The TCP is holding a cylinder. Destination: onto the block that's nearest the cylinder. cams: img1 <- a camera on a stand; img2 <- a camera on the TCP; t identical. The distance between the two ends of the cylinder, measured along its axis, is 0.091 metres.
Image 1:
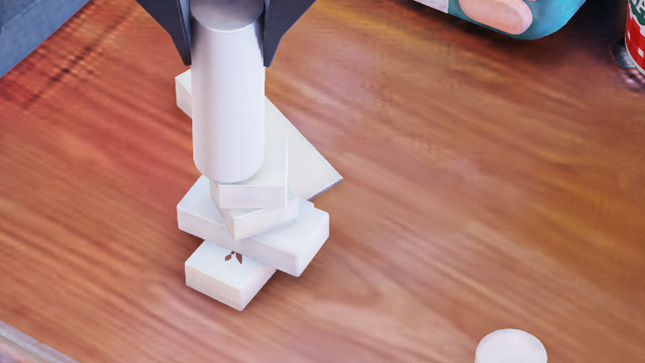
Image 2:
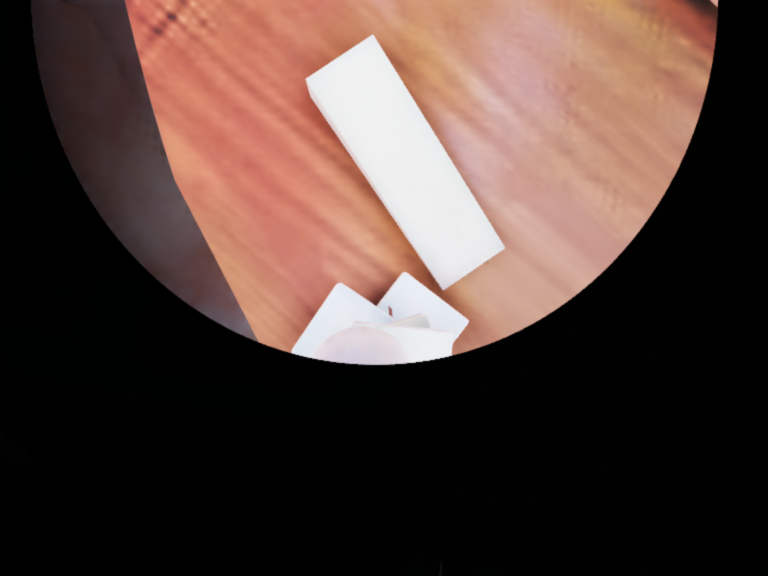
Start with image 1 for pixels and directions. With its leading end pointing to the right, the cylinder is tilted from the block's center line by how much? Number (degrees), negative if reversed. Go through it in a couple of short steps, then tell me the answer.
Leading end at [228, 157]
50 mm back along its center line: [225, 75]
If it were straight, that would be at [224, 70]
The difference has a component of 0.9 px to the right
At about 2.44 px/mm, that's 0.9 / 2.44 = 0.4 mm
Its rear end leans asin(0.4 / 50) = 0° that way
Final answer: 0
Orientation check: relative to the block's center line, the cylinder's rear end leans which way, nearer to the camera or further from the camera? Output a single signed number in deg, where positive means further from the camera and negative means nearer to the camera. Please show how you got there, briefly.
If it were straight, the cylinder would be seen about 45° from end-on
It's seen about 42° from end-on
Its rear end leans 45 - 42 = 3° nearer to the camera, so its leading end points further from the camera
Final answer: -3
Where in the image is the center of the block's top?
[252, 160]
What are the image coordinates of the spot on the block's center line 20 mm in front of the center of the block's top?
[251, 127]
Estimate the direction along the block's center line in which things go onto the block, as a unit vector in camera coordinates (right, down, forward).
[0.00, 0.70, 0.72]
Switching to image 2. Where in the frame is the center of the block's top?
[397, 379]
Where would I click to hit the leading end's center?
[361, 379]
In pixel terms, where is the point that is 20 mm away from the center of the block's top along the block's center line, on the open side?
[401, 389]
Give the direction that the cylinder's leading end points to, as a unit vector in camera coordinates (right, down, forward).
[-0.03, -0.04, 1.00]
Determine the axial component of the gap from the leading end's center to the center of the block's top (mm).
2.9 mm
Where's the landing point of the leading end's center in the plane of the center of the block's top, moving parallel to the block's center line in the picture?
[361, 378]
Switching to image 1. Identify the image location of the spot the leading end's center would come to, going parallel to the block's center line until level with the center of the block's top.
[229, 161]
